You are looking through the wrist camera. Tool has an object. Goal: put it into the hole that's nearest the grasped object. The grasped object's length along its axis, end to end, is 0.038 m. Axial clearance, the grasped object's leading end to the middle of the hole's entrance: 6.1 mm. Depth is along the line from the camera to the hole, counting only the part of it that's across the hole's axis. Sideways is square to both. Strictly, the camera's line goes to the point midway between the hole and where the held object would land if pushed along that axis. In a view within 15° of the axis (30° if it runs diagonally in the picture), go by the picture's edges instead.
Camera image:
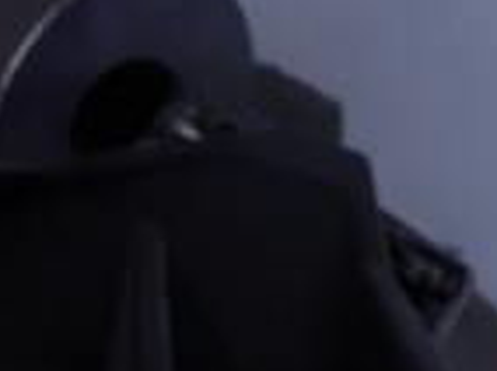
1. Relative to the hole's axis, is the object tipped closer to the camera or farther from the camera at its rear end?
Farther
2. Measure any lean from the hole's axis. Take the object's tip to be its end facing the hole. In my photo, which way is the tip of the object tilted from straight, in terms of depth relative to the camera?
Toward the camera
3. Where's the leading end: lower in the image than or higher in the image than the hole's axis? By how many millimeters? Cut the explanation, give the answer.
0.2 mm lower
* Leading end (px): [160, 145]
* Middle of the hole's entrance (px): [128, 122]
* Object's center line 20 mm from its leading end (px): [304, 238]
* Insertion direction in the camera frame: [-0.65, -0.40, 0.64]
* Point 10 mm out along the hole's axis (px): [183, 157]
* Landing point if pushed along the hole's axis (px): [127, 124]
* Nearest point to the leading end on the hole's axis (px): [161, 143]
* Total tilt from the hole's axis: 22.7 deg
